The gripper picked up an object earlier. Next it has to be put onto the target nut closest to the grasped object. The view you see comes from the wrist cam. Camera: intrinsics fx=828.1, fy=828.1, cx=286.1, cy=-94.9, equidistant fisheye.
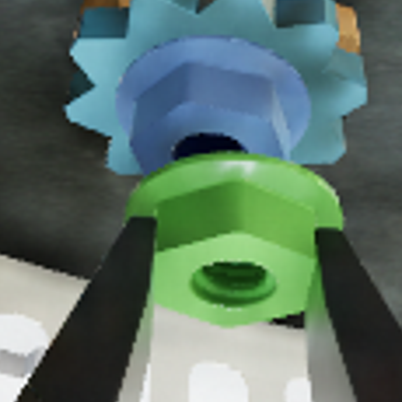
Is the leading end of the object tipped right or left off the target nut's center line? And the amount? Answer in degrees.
0°

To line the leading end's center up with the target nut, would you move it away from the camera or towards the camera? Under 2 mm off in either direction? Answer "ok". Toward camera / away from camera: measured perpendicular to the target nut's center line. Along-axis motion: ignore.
Towards

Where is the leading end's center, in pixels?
(233, 220)

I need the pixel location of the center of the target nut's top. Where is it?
(210, 159)

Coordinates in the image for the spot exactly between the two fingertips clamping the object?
(223, 241)

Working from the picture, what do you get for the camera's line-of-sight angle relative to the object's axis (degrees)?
53°

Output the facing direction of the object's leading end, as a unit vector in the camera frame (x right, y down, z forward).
[-0.04, -0.52, 0.85]

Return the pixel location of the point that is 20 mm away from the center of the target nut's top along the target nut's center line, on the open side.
(205, 259)

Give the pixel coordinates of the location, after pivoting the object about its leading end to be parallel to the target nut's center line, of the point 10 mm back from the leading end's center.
(232, 272)
